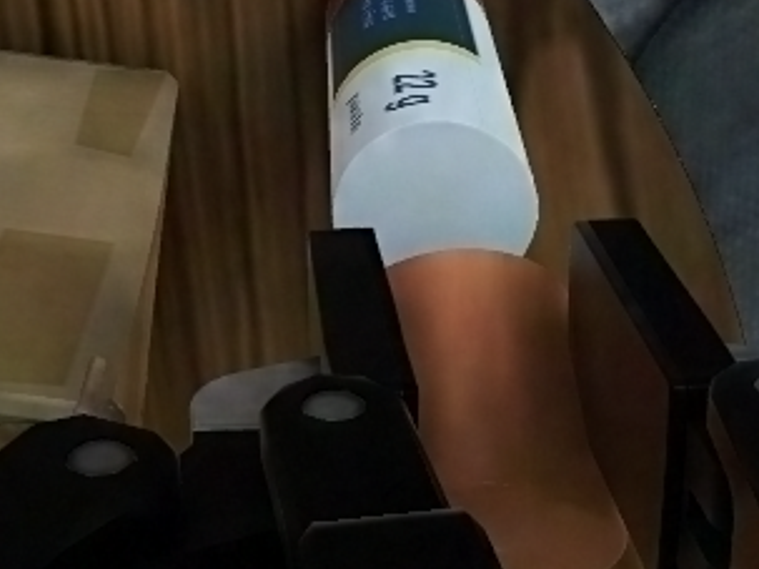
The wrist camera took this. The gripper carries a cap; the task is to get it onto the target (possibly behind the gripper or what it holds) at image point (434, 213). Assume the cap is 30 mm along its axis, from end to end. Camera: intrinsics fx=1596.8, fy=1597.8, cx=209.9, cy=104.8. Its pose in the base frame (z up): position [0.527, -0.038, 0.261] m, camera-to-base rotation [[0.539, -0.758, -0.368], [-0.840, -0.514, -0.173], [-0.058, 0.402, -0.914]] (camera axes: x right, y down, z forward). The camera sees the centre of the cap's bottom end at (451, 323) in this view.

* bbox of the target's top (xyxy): [333, 121, 539, 302]
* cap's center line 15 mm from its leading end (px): (469, 434)
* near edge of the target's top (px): (420, 120)
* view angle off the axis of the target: 28°
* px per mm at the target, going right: 7.7

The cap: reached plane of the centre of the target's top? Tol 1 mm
no
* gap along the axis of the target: 26.7 mm
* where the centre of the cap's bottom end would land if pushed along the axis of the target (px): (434, 216)

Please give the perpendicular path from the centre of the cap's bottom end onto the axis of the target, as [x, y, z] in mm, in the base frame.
[0.3, 0.2, 0.0]

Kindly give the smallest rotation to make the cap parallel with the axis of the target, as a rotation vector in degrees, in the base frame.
[-16, 15, 0]

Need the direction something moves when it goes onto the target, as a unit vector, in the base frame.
[0.00, 0.00, -1.00]

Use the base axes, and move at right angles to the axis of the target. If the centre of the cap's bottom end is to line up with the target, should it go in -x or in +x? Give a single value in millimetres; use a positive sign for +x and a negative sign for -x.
0.3

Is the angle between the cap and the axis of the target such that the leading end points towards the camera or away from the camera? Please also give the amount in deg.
22° towards

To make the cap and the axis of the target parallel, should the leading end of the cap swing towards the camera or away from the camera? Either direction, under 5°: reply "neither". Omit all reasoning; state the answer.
away

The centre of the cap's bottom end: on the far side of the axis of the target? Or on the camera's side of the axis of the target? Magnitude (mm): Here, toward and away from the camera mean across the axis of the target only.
0.4 mm to the far side

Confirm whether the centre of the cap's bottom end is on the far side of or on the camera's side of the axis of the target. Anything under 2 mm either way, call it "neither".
neither

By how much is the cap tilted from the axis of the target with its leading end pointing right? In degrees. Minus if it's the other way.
-1
